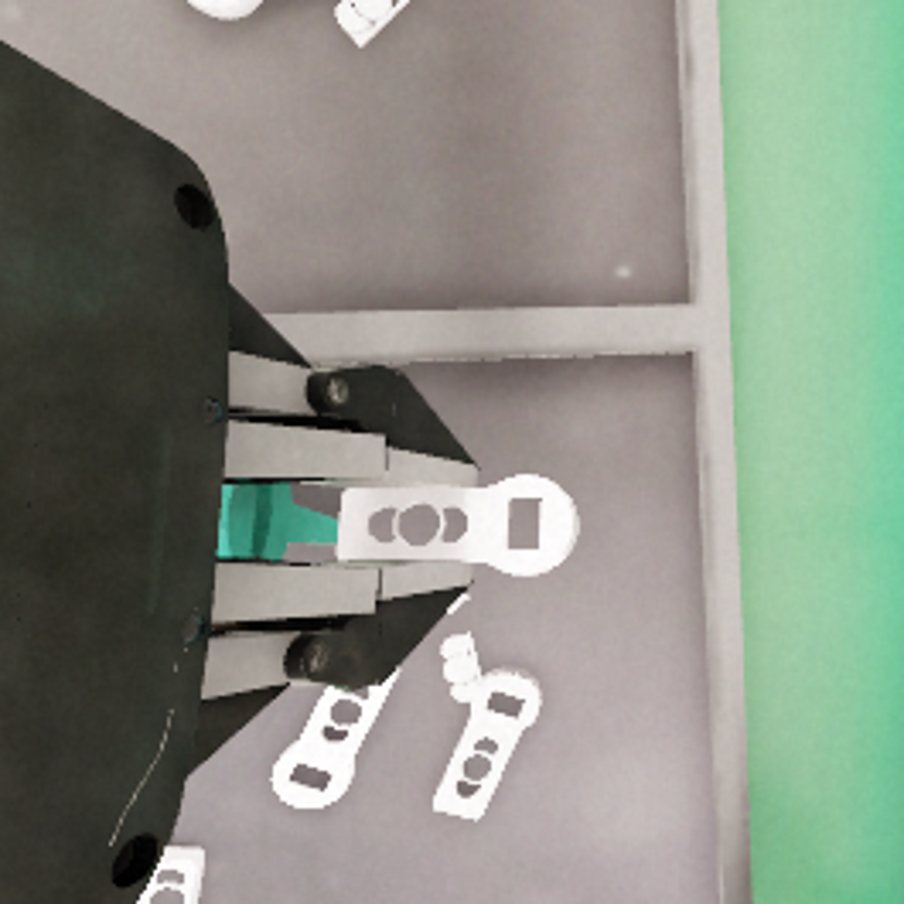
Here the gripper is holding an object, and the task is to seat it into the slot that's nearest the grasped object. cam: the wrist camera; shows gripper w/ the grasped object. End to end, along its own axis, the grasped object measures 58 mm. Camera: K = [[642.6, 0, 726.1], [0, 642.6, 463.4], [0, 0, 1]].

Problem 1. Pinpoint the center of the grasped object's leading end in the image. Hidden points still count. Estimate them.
[347, 525]

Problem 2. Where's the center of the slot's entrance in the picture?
[263, 516]

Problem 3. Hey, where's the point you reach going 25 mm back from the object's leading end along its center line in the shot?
[446, 525]

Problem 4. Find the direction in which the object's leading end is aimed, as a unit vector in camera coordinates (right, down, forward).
[-1.00, 0.00, 0.02]

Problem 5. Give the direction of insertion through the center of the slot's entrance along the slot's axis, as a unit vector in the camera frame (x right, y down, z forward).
[-0.98, -0.02, -0.21]

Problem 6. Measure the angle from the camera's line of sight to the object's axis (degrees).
59

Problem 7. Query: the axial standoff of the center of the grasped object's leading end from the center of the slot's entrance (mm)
21

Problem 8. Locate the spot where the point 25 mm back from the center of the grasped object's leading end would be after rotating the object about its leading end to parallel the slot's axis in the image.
[453, 526]

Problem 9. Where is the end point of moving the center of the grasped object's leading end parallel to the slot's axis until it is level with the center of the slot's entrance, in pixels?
[255, 525]

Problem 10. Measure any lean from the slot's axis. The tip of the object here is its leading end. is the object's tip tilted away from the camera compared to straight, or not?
yes

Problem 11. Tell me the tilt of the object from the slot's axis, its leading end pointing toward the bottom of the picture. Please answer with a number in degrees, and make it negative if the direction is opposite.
0
